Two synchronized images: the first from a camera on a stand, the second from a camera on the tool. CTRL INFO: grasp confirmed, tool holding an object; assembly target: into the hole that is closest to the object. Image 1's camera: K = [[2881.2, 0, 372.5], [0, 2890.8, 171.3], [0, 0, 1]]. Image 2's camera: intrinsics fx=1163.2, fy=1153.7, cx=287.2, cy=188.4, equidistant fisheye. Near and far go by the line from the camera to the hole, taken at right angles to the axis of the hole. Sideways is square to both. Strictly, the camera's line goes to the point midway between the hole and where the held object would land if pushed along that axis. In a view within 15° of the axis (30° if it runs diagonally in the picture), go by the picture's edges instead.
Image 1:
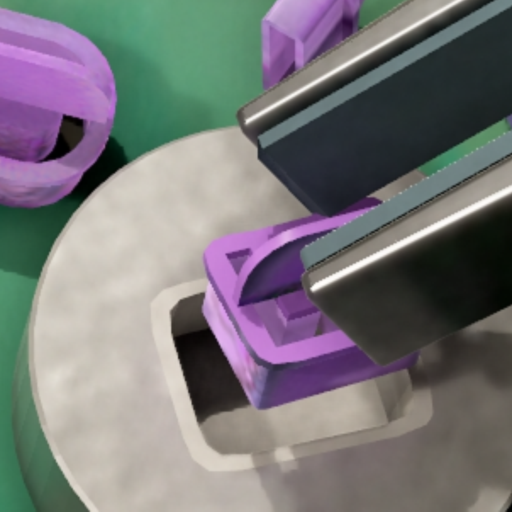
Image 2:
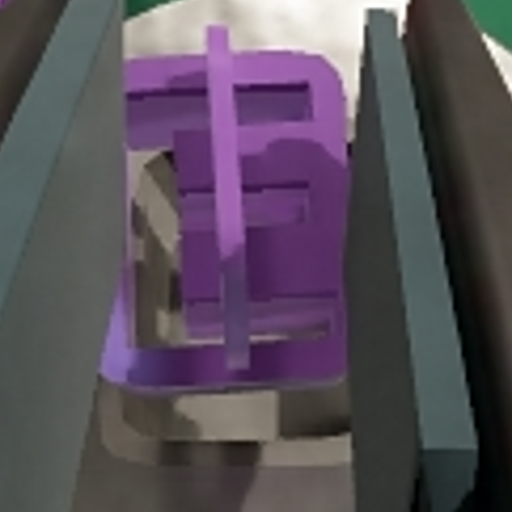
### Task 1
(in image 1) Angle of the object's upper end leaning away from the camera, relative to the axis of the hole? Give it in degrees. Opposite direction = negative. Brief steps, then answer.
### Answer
Leading end at [309, 333]
20 mm back along its center line: [337, 235]
If it were straight, that would be at [341, 268]
The difference has a component of 29.6 px farther from the camera
At about 7.18 px/mm, that's 29.6 / 7.18 = 4.1 mm
Its upper end leans asin(4.1 / 20) = 12° that way, so its leading end points closer to the camera
Answer: +12

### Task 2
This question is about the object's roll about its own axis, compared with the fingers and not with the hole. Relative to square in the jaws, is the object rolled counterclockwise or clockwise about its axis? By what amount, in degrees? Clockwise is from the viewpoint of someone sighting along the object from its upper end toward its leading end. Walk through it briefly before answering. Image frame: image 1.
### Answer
Across its leading end, its midline runs from [226, 356] to [390, 310]
Square in the fingers, that would run from [221, 347] to [394, 319]
So it's rolled about 7° counterclockwise
Answer: 7° counterclockwise

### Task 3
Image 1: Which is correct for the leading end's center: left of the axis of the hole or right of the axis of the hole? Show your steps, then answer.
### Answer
Leading end at [309, 333], hole at [291, 356]
Gap along the axis ≈ 8.0 mm
Pushed straight in, it lands at [297, 357]
Its miss has a component of 5.2 px right
Scale that way ≈ 7.62 px/mm
Offset = 5.2 / 7.62 = 0.7 mm
Answer: Right

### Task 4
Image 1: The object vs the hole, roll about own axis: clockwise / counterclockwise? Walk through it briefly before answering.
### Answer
Across its leading end, its midline runs from [226, 356] to [390, 310]
Matched to the hole, that would run from [222, 348] to [393, 317]
So it's rolled about 6° counterclockwise
Answer: Counterclockwise
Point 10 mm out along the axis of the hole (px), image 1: [306, 326]
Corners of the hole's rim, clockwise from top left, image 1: [160, 296], [370, 255], [422, 416], [209, 462]
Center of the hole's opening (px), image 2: [249, 283]
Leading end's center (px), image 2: [226, 258]
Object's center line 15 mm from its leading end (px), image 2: [225, 191]
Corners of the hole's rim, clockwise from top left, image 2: [138, 149], [377, 133], [377, 437], [114, 440]
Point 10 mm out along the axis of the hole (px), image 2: [224, 241]
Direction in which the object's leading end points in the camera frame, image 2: [-0.05, 0.39, 0.92]
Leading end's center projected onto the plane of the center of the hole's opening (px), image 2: [246, 290]

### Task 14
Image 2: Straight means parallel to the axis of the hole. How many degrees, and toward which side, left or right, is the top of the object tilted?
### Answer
10 degrees, right

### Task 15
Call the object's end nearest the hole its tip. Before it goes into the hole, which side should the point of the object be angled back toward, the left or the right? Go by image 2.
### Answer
It should be angled back toward the right.
